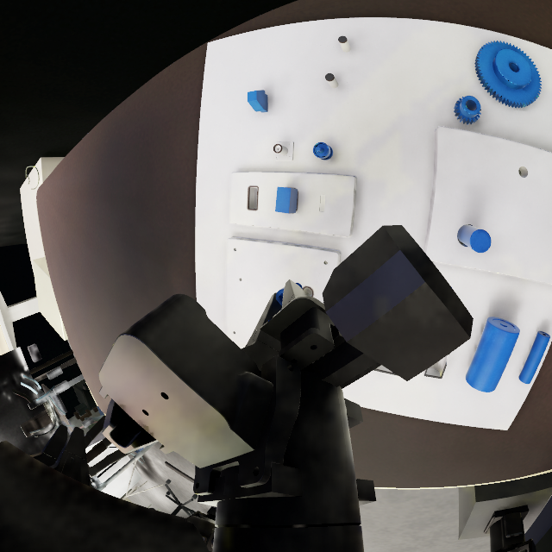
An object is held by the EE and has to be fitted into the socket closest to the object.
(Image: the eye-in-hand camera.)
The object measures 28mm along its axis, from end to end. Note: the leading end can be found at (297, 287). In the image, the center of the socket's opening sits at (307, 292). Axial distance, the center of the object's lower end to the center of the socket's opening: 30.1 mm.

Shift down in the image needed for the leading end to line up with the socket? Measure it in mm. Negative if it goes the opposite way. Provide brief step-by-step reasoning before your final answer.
Leading end at (297, 287), socket at (307, 292)
Gap along the axis ≈ 30.1 mm
Pushed straight in, it lands at (309, 277)
Its miss has a component of 15.0 px up in the image
Scale that way ≈ 1.07 px/mm
Offset = 15.0 / 1.07 = 14.0 mm
Answer: 14.0
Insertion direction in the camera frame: [0.41, -0.24, 0.88]
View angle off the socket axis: 25°
